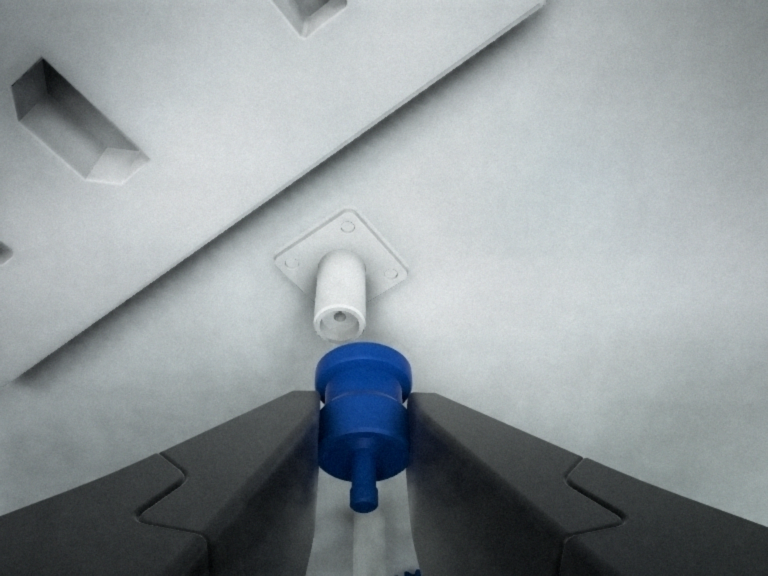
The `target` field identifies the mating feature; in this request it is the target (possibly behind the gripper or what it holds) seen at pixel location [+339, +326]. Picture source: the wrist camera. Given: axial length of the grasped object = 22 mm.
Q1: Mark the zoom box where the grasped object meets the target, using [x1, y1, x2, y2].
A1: [240, 240, 570, 570]
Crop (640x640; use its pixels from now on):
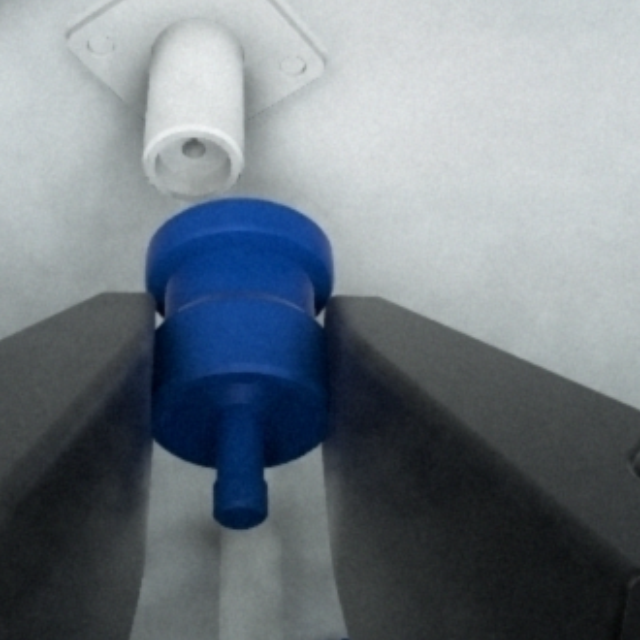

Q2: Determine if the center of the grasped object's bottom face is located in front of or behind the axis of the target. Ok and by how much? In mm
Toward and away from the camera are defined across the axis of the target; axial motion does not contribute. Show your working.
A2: Leading end at [239, 255], target at [193, 166]
Gap along the axis ≈ 7.7 mm
Pushed straight on, it lands at [239, 189]
Its miss has a component of 21.8 px away from the viewer
Scale that way ≈ 9.13 px/mm
Offset = 21.8 / 9.13 = 2.4 mm
Answer: 2.4 mm behind

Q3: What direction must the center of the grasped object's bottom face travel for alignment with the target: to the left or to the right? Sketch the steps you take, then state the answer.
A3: Leading end at [239, 255], target at [193, 166]
Gap along the axis ≈ 7.7 mm
Pushed straight on, it lands at [239, 189]
Its miss has a component of 46.8 px to the right
Scale that way ≈ 12.19 px/mm
Offset = 46.8 / 12.19 = 3.8 mm
Answer: Left

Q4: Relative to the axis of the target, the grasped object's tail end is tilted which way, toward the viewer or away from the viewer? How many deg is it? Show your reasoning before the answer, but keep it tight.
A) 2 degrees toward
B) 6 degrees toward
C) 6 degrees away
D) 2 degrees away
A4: Leading end at [239, 255]
20 mm back along its center line: [240, 489]
If it were straight, that would be at [240, 472]
The difference has a component of 18.4 px away from the viewer
At about 9.15 px/mm, that's 18.4 / 9.15 = 2.0 mm
Its tail end leans asin(2.0 / 20) = 6° that way, so its leading end points toward the viewer
Answer: C

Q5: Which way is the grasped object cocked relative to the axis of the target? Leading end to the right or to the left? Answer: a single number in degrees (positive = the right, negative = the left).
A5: 0
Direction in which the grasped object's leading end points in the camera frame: [-0.02, -0.69, 0.72]
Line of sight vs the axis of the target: 41 degrees
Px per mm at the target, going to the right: 12.3
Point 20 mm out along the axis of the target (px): [185, 356]
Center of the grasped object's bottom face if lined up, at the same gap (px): [190, 233]
